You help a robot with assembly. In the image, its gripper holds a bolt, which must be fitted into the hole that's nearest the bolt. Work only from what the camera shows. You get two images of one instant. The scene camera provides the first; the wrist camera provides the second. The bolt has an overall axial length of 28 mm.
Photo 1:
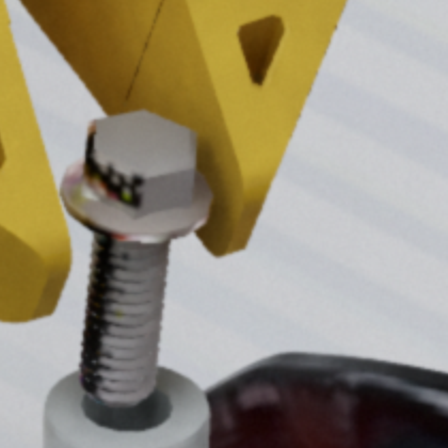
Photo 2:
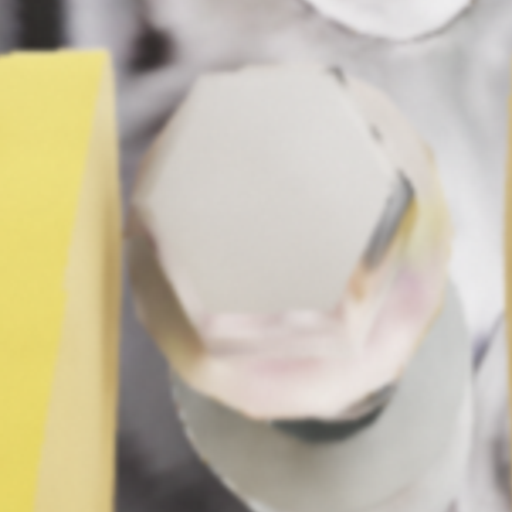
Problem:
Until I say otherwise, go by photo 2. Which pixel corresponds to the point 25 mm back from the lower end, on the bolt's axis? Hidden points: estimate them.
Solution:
(282, 218)
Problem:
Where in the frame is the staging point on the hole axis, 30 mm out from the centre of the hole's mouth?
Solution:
(272, 234)
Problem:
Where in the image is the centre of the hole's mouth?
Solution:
(319, 349)
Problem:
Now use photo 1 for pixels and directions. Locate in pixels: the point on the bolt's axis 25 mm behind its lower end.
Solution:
(136, 162)
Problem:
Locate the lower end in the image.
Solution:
(116, 390)
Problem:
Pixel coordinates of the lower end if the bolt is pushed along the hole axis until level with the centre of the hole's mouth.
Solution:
(115, 408)
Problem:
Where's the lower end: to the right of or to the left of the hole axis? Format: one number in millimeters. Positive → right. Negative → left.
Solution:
-1.0
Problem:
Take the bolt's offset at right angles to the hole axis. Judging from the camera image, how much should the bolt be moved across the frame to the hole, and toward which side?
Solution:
1.0 mm toward the right
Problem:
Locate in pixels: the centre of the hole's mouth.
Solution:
(126, 406)
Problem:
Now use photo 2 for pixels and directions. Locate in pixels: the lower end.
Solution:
(338, 346)
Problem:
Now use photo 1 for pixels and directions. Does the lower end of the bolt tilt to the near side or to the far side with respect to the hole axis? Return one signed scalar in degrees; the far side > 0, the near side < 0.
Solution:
+2
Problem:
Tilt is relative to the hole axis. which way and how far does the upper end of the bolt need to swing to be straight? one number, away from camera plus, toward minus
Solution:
+2°
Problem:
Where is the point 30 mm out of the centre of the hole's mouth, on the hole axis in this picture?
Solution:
(133, 126)
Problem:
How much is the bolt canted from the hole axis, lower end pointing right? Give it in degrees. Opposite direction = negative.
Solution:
-3
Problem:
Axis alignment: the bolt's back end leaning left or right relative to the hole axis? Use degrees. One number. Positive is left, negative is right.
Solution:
-3
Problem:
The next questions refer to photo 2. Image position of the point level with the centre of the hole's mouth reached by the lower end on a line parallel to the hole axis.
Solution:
(340, 351)
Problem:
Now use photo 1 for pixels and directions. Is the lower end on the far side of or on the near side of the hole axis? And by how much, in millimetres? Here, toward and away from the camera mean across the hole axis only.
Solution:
Near side, 0.4 mm
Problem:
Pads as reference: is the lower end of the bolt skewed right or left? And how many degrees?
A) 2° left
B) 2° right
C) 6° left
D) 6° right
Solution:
C
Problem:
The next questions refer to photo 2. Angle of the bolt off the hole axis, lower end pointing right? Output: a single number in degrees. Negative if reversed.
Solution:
+2
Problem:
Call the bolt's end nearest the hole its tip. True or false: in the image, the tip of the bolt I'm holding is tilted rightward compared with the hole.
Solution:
True
